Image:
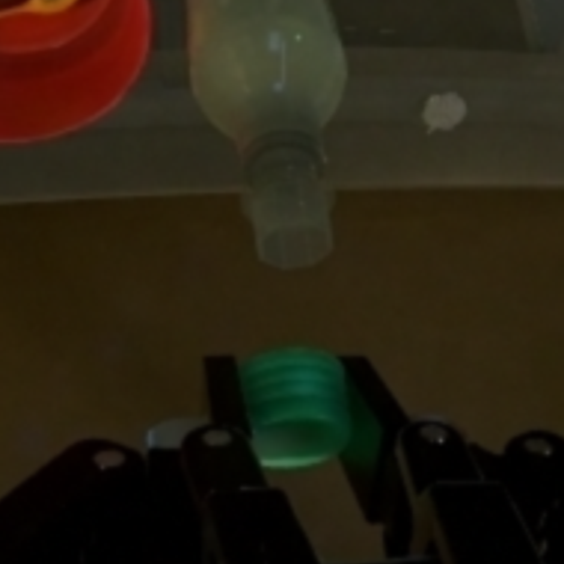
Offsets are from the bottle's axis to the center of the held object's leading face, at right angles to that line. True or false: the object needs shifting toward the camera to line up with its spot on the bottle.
False
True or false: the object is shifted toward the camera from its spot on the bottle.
True
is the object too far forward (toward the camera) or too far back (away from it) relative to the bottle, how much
too far forward, 3 mm
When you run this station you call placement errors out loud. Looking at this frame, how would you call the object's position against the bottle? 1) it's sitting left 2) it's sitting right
1
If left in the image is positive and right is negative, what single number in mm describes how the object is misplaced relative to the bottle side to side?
+5 mm
